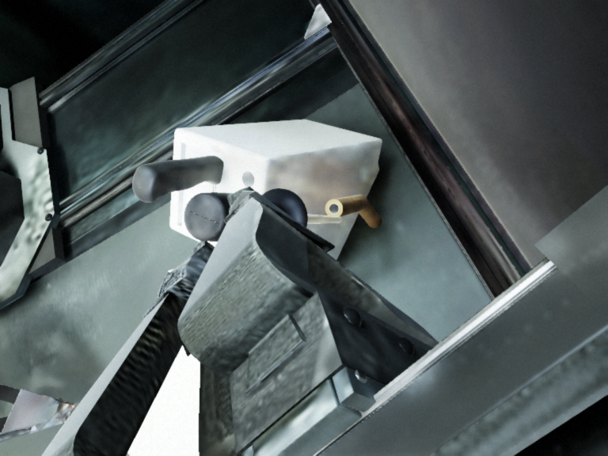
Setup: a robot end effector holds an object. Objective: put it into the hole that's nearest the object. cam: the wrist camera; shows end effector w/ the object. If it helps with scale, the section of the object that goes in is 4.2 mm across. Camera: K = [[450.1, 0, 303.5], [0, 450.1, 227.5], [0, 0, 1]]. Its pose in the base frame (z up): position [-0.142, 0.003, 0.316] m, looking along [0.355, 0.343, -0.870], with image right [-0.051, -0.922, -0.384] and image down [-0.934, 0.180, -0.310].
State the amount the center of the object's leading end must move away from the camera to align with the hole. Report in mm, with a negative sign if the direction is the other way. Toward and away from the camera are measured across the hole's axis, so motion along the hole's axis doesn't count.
+2
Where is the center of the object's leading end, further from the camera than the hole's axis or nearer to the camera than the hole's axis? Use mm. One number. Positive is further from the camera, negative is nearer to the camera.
-2
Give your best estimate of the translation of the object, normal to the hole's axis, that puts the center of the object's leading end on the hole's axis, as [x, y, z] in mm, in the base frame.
[6.2, 2.9, 2.6]
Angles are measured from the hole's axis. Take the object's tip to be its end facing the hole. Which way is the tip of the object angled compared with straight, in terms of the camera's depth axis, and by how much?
Away from the camera, 2°
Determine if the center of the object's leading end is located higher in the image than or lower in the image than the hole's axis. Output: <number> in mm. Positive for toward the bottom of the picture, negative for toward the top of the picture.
+7
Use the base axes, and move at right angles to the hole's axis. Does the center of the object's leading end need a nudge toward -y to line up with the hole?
No
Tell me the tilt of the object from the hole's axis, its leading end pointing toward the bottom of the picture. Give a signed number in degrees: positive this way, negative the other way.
+6
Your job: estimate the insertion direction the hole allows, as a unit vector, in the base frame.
[0.41, -0.07, -0.91]
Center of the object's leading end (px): (339, 219)
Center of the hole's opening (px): (333, 208)
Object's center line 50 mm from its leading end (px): (306, 219)
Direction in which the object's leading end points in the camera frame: [0.38, -0.01, 0.93]
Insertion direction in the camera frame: [0.39, -0.12, 0.91]
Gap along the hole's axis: 3 mm
